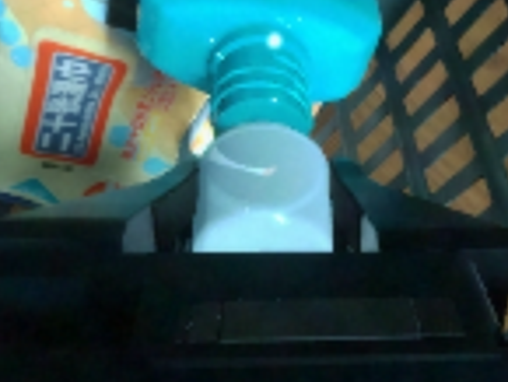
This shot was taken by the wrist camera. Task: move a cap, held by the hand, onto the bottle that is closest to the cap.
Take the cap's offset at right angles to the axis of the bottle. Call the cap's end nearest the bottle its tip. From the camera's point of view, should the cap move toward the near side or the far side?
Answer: Toward the near side.
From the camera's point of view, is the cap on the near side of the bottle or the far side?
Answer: The far side.
